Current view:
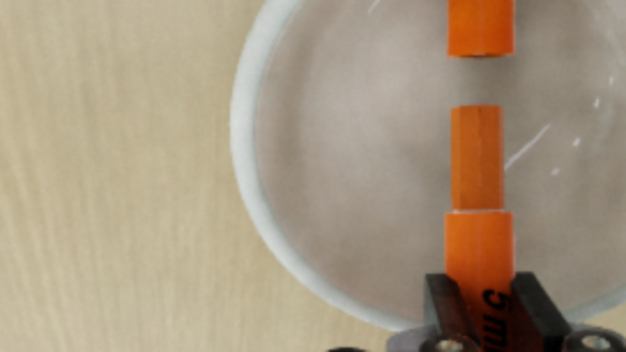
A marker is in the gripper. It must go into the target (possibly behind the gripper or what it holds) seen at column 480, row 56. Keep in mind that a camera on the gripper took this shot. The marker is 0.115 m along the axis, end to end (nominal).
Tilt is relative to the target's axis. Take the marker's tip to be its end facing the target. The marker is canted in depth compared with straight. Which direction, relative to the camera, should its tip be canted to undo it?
Toward the camera

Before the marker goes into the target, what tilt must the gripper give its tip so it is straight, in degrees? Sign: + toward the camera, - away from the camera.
+8°
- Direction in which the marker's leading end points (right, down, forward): [-0.02, -1.00, -0.01]
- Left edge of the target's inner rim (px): (451, 57)

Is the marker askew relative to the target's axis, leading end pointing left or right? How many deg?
Left, 1°
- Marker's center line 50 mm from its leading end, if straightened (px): (476, 294)
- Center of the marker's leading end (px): (476, 108)
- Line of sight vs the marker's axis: 82°
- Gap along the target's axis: 14 mm
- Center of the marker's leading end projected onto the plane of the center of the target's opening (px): (476, 55)
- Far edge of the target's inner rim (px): (480, 58)
